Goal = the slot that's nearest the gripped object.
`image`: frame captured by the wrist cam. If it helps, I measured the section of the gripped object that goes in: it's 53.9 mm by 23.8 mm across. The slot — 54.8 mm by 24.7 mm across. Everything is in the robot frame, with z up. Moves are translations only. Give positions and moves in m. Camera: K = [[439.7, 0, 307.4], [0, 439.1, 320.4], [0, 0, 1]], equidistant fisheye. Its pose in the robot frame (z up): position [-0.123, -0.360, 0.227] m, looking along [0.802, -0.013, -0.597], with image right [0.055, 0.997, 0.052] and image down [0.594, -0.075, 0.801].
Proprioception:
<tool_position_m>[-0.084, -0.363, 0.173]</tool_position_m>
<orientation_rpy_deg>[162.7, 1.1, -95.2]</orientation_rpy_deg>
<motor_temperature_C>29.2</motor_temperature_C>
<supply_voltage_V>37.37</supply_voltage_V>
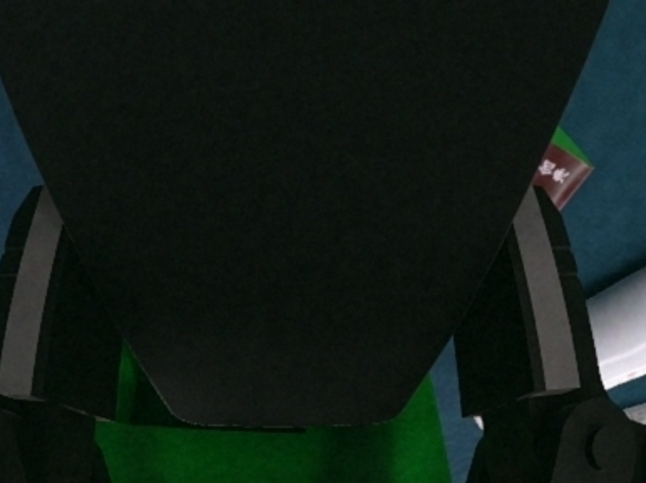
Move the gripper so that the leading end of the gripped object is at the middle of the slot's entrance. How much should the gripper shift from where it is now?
[0.004, -0.019, -0.003]

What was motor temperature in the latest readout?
29.2 C

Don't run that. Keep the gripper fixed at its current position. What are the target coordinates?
[-0.084, -0.363, 0.173]
